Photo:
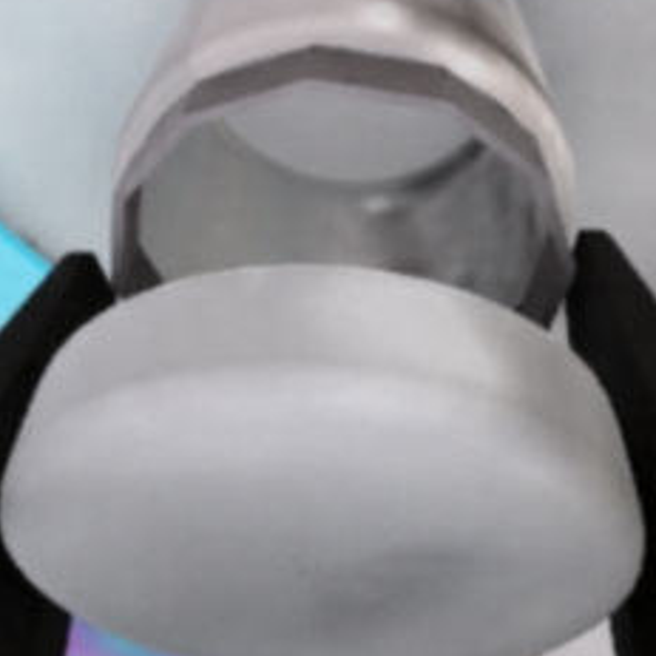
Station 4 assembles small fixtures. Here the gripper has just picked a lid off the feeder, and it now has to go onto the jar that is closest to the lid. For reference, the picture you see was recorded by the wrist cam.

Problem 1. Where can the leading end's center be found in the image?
(323, 457)
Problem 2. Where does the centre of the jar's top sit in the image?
(337, 278)
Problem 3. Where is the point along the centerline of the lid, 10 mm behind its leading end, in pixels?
(317, 563)
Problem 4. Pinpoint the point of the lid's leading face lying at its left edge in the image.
(39, 437)
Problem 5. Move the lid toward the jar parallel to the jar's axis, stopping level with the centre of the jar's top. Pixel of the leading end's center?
(331, 340)
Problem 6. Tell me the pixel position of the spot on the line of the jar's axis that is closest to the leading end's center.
(329, 392)
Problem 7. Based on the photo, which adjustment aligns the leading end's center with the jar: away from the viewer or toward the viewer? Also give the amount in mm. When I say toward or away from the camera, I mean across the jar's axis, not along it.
toward, 10.8 mm
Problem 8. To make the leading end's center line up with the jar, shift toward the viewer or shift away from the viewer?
toward
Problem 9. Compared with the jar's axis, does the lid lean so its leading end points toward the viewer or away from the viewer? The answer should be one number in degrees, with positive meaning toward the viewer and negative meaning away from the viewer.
+4
